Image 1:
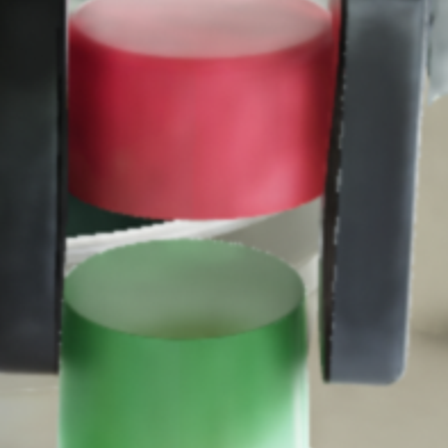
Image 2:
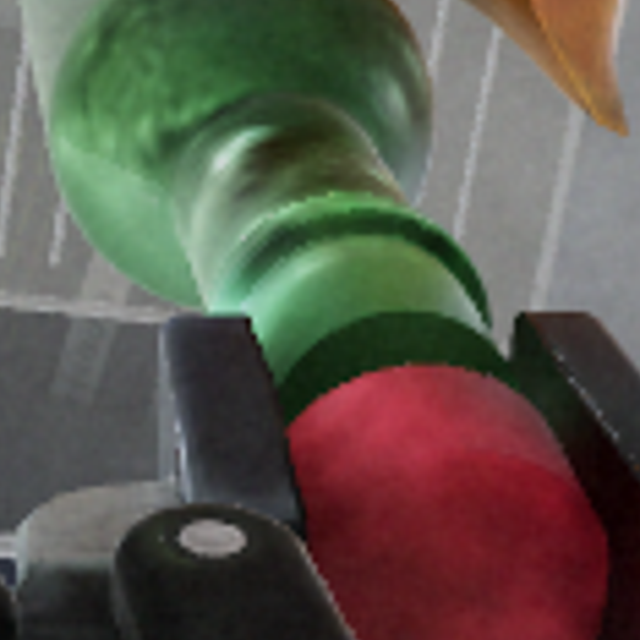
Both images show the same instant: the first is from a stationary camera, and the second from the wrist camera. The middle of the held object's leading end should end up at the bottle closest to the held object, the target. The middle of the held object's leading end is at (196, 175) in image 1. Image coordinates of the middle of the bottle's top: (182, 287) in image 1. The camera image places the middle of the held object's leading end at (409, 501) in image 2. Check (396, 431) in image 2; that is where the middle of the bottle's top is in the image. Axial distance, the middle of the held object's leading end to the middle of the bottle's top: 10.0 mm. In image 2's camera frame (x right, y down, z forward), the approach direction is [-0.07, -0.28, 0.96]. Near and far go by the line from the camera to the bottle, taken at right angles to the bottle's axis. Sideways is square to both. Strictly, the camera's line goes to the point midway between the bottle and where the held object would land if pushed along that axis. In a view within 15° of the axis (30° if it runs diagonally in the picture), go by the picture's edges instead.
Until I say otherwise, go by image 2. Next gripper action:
Swing the held object's tail end 2.4 degrees right and 3.8 degrees closer to the camera, pivoting on its leading end. Move the held object 1.6 mm right and 0.5 mm closer to the camera. Then guide it straight on.
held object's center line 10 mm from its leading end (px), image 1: (197, 63)
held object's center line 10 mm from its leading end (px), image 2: (438, 575)
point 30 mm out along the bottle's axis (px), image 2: (495, 623)
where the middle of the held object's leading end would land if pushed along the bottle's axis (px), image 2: (381, 445)
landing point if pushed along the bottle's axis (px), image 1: (196, 281)

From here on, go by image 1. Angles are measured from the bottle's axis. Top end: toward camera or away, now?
away

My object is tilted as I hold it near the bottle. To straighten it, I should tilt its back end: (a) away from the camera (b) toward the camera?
b

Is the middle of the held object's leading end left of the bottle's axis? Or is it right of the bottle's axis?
right

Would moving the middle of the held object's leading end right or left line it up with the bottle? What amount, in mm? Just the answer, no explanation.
left, 1.2 mm
